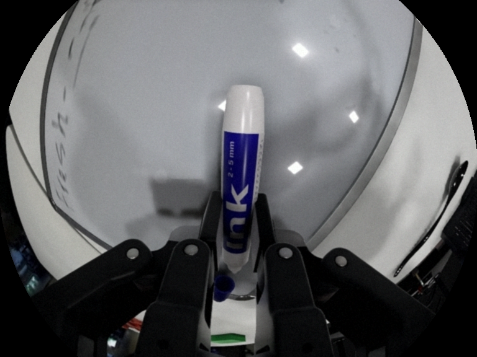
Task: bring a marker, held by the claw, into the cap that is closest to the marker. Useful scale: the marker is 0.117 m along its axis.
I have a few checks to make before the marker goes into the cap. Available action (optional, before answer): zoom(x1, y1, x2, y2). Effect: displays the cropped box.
zoom(180, 230, 280, 330)
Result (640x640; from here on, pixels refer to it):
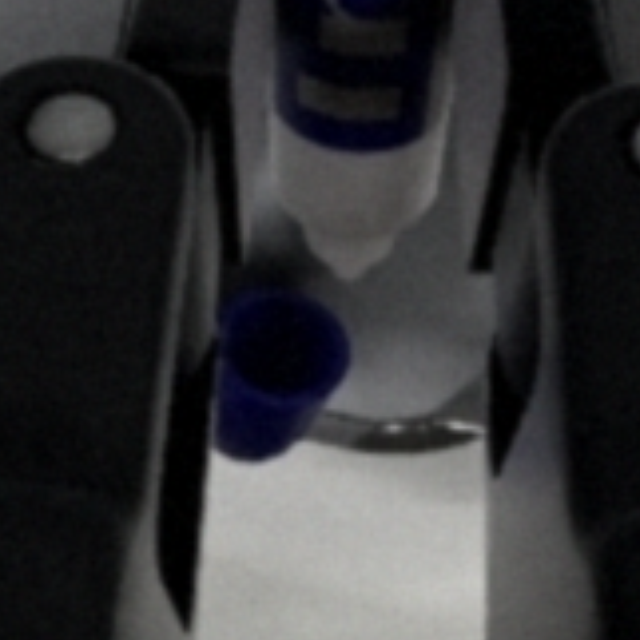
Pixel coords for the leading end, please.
[347, 266]
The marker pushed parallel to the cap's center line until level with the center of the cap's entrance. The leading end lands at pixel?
[308, 347]
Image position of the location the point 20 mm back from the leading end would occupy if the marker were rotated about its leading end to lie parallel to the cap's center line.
[394, 167]
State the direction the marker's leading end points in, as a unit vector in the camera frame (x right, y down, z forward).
[-0.05, 0.91, 0.42]
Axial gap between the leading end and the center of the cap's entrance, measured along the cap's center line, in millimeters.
21.4 mm
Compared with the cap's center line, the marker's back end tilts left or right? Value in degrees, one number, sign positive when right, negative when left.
-11
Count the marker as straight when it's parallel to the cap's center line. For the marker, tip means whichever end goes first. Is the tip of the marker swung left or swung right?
It's swung right.
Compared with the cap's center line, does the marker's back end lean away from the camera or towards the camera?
Towards
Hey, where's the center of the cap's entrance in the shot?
[280, 346]
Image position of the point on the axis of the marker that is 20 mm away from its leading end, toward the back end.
[355, 163]
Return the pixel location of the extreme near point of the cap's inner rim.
[259, 389]
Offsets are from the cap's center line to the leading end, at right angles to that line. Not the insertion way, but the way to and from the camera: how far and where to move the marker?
1.6 mm closer to the camera
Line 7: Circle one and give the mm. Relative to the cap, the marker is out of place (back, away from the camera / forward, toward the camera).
Back, away from the camera, 1.6 mm
